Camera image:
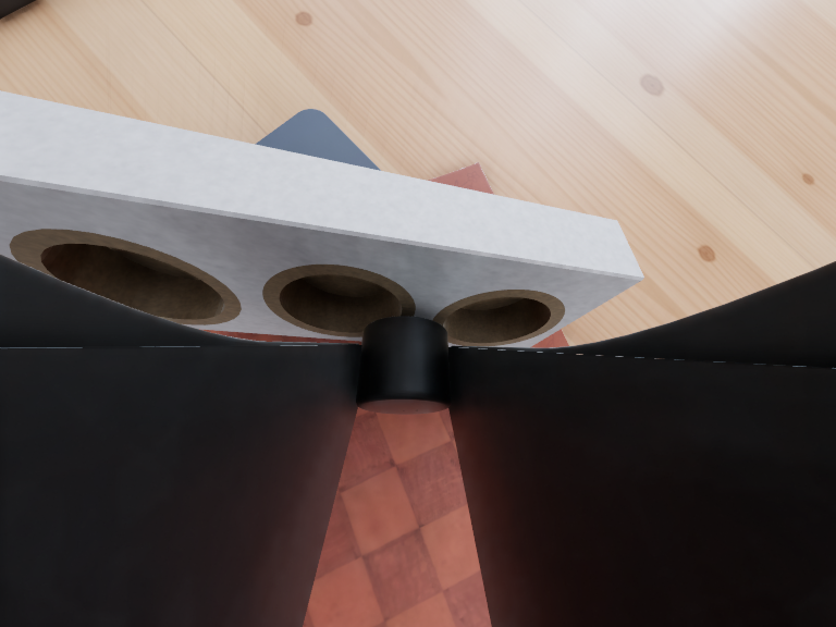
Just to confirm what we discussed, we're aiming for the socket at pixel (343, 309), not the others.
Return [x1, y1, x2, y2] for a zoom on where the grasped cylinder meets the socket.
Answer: [210, 140, 580, 510]
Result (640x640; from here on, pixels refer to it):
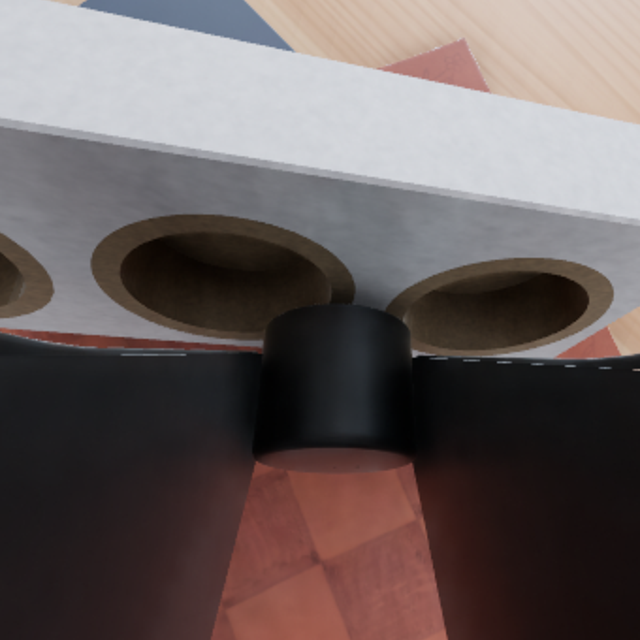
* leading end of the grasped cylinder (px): (337, 336)
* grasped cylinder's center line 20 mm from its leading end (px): (335, 438)
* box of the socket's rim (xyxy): [119, 232, 331, 332]
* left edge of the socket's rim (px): (123, 285)
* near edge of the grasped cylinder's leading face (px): (347, 302)
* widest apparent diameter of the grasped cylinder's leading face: 147 px
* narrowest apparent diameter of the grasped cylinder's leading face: 59 px
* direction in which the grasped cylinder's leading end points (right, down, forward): [0.00, -0.88, 0.47]
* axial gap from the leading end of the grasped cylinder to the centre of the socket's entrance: 1.8 mm
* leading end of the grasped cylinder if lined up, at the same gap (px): (229, 300)
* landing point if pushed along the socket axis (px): (337, 328)
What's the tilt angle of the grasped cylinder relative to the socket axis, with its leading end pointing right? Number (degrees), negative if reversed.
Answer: +1
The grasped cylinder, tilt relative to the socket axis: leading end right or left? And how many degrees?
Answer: right, 1°
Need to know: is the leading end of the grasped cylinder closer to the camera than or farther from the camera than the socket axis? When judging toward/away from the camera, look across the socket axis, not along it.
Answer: farther
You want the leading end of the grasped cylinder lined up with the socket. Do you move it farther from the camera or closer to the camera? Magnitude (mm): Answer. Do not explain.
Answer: closer, 12.8 mm
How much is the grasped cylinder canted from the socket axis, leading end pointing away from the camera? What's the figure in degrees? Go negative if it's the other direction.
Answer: 0
